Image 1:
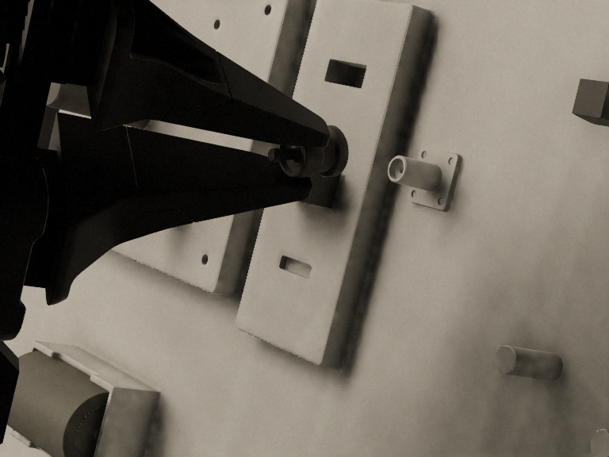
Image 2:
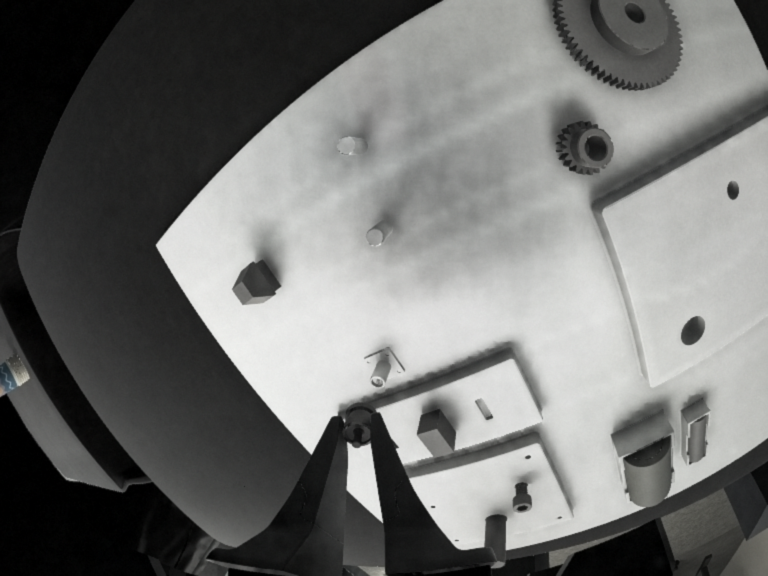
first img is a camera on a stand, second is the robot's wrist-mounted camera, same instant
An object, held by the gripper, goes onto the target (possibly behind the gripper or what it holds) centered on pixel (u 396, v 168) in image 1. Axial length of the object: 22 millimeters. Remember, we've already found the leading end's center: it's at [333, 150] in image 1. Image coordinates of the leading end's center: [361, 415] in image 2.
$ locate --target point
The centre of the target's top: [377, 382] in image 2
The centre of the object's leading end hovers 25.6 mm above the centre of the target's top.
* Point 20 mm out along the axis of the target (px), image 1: [345, 156]
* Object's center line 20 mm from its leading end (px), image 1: [277, 154]
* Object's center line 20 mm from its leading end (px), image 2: [357, 442]
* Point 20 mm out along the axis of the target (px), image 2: [366, 407]
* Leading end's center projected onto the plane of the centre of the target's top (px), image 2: [375, 382]
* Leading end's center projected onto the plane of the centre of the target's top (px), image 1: [398, 167]

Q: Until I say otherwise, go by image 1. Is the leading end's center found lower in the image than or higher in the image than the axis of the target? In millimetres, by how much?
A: Higher, 0.5 mm

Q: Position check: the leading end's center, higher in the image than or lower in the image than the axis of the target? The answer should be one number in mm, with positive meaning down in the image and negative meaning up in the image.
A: -0.5

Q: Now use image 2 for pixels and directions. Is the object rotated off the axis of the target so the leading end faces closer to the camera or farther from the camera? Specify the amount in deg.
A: Farther, 12°

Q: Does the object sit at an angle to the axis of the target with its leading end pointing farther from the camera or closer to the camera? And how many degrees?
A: Farther, 12°
